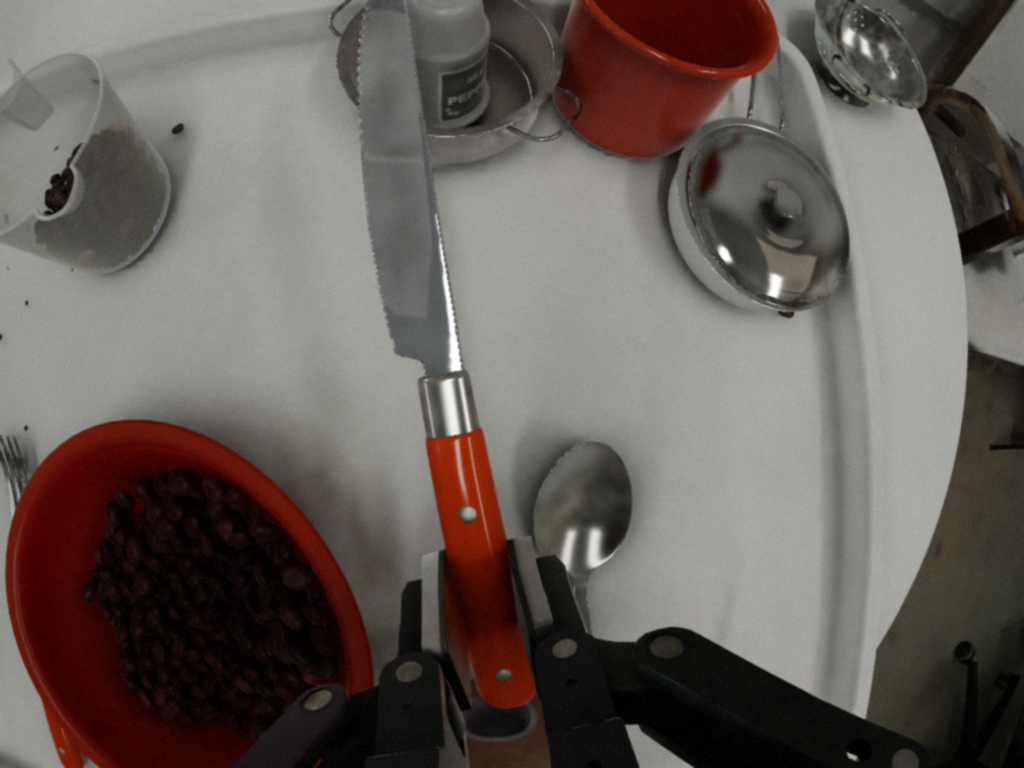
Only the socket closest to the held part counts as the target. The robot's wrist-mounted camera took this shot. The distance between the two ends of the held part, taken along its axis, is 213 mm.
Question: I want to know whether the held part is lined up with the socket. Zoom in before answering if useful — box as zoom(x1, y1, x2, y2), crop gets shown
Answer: zoom(350, 428, 690, 768)
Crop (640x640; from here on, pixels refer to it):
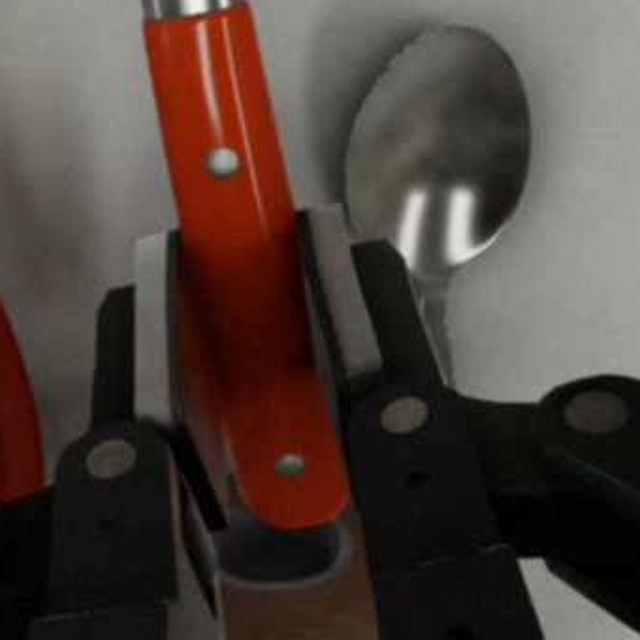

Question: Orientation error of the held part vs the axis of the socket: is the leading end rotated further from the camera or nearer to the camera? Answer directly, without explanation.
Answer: Nearer

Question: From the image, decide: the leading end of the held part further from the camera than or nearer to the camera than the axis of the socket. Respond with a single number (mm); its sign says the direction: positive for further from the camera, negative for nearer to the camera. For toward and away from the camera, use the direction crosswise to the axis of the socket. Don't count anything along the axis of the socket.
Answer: -4.8

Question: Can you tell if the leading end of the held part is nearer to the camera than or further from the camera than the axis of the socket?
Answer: Nearer

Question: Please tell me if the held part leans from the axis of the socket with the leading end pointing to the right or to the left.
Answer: Right

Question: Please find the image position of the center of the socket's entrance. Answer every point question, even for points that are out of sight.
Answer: (274, 543)

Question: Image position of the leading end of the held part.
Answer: (305, 517)

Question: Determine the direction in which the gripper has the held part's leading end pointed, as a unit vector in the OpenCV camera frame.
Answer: [0.17, 0.98, 0.14]

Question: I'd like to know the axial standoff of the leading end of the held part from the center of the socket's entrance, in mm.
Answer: 16.4 mm

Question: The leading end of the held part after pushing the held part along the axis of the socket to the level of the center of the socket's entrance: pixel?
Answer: (303, 566)

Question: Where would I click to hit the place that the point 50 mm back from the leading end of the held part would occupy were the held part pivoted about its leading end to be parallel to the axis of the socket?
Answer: (315, 303)
